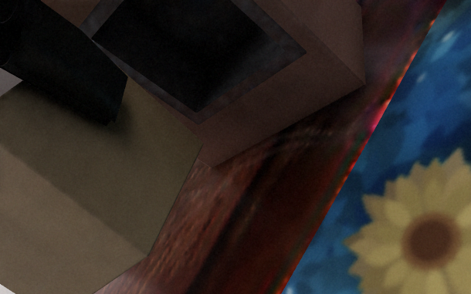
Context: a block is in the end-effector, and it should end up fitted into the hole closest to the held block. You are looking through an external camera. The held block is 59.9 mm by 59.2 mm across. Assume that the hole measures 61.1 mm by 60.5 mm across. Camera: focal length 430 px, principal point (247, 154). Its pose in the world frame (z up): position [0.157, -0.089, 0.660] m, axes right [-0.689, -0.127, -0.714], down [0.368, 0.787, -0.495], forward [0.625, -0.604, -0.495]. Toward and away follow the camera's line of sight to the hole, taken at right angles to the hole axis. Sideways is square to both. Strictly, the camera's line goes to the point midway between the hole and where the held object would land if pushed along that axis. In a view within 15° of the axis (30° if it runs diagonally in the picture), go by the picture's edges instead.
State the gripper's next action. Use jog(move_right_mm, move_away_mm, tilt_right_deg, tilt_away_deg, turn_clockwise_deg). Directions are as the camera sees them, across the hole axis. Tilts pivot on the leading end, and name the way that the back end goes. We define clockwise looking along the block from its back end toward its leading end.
jog(16.8, -28.9, 10, 14, 2)
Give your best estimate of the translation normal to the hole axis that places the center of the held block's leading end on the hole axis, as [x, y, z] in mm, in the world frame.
[-32.8, 0.0, -6.3]
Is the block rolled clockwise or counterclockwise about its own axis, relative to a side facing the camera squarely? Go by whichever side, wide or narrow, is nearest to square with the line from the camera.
clockwise
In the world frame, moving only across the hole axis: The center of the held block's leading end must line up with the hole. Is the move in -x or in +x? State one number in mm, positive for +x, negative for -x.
-32.8
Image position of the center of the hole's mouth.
(186, 44)
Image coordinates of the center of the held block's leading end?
(107, 134)
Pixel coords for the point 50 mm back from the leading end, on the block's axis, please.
(39, 215)
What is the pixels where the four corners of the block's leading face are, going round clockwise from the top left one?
(85, 35), (205, 143), (124, 209), (17, 126)
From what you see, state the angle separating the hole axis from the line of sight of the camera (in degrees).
41°
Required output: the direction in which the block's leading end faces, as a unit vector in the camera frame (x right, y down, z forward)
[0.18, -0.56, 0.80]
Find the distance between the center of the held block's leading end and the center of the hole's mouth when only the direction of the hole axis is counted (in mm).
38.0 mm
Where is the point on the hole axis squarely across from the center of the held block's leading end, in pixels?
(164, 108)
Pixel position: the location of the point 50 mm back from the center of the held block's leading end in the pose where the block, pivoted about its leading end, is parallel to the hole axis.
(61, 243)
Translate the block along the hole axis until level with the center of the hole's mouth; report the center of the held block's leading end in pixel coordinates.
(133, 73)
